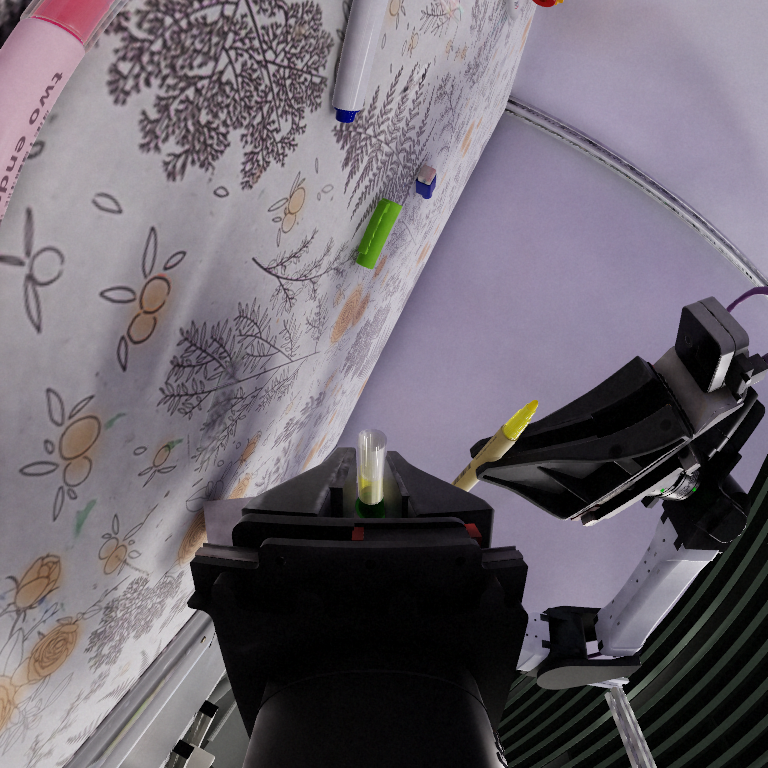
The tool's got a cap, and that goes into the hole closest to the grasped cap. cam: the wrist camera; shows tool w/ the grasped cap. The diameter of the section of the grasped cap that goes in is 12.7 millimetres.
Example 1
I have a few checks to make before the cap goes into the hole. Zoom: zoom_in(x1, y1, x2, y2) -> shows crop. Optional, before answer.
zoom_in(300, 430, 440, 570)
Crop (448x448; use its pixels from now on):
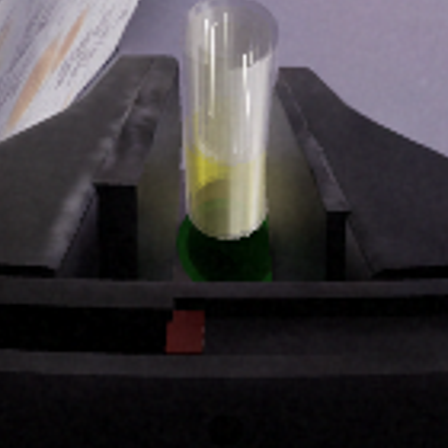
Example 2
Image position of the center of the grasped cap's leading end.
(227, 206)
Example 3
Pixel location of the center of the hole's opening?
(231, 248)
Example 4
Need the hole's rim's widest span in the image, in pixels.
91 px
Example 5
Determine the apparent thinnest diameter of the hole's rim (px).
79 px
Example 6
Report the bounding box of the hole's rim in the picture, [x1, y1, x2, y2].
[186, 207, 274, 290]
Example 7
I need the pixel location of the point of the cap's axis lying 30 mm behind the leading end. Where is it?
(228, 77)
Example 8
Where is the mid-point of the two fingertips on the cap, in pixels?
(224, 155)
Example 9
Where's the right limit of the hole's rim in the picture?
(274, 253)
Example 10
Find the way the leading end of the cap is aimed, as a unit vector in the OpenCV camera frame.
[-0.03, 0.79, 0.62]
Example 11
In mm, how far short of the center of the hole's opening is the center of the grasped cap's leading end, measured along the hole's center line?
9.5 mm
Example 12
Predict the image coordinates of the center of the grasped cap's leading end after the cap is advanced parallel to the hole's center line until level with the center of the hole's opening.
(211, 230)
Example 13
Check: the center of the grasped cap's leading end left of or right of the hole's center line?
Left
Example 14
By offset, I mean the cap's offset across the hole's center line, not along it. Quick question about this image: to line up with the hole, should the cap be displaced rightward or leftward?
It should be displaced rightward.
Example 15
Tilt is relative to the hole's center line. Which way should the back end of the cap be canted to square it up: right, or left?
It should be canted right.
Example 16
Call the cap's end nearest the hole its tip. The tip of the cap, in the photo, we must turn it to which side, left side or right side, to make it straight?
left
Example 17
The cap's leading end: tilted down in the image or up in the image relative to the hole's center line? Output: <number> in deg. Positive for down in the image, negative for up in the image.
10
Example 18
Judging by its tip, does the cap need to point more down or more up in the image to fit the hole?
up
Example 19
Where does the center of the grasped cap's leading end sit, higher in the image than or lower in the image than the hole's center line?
Higher
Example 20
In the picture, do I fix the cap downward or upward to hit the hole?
Fix it downward in the picture.
